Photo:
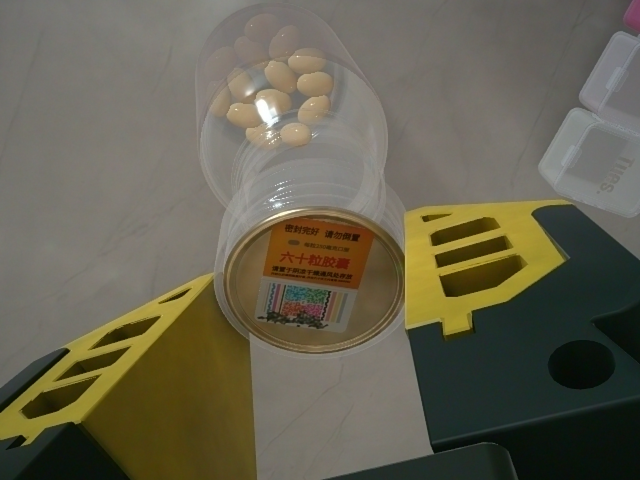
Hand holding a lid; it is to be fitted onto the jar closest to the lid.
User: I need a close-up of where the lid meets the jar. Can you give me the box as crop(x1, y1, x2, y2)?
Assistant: crop(180, 120, 480, 420)
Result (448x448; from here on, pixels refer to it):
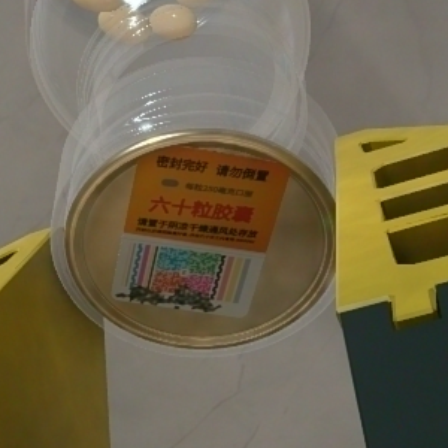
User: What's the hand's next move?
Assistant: Tilt the lid's tail end 9° to the right and 2° toward the viewer, pivoting on its leading end. Shift the lid 2.0 mm to the right. Then guide it straight on.
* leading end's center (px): [202, 181]
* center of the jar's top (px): [199, 126]
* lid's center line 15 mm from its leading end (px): [203, 249]
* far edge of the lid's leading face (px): [237, 285]
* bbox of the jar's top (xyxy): [88, 23, 308, 220]
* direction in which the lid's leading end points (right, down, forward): [-0.02, -0.57, 0.82]
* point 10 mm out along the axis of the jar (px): [210, 159]
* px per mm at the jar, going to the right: 6.7
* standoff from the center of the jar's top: 15.5 mm
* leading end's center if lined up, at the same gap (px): [217, 179]
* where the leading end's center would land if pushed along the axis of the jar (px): [186, 128]
